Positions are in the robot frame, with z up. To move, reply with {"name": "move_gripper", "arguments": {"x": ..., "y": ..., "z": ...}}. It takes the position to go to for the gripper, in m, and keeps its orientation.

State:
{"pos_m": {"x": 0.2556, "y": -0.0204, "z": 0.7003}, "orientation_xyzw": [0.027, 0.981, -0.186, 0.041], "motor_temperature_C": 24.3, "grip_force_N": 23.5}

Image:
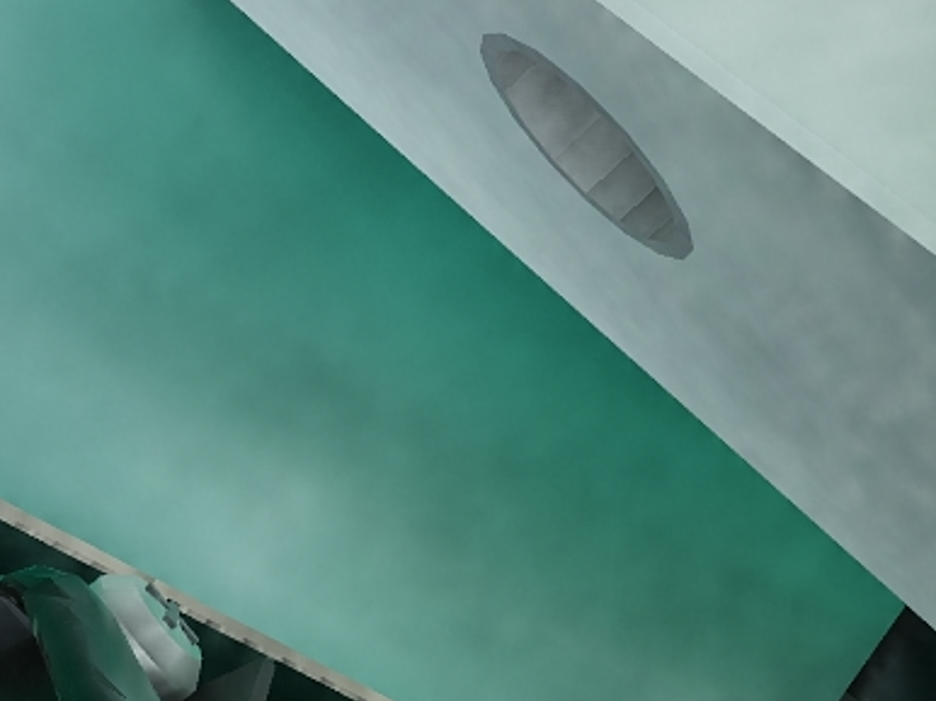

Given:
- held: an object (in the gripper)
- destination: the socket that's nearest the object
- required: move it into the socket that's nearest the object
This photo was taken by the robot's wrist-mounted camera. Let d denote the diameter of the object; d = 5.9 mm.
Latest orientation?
[0.027, 0.981, -0.186, 0.041]
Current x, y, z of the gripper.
{"x": 0.2556, "y": -0.0204, "z": 0.7003}
